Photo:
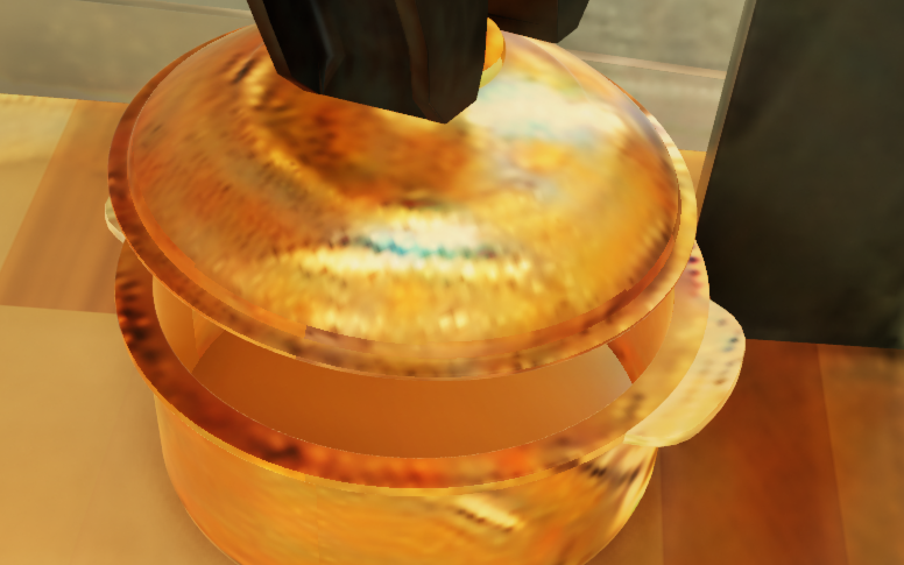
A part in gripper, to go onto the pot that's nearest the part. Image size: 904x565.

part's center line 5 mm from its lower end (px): (413, 146)
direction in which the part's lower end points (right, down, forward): [-0.15, 0.74, 0.66]
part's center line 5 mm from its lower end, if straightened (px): (410, 146)
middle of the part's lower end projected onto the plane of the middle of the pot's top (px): (407, 269)
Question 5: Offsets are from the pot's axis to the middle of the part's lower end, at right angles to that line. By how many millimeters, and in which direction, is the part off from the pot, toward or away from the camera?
1 mm toward the camera
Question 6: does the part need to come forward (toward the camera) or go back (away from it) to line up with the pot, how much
back, 1 mm
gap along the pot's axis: 18 mm
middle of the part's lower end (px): (410, 174)
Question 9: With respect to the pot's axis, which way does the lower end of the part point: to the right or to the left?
left
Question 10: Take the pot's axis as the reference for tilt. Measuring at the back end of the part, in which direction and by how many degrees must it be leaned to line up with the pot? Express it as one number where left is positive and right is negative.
+4°
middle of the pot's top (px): (416, 266)
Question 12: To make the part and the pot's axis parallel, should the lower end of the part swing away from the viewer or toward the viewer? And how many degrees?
1 deg toward
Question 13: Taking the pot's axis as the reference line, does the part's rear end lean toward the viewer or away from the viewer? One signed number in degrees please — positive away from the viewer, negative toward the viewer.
-1
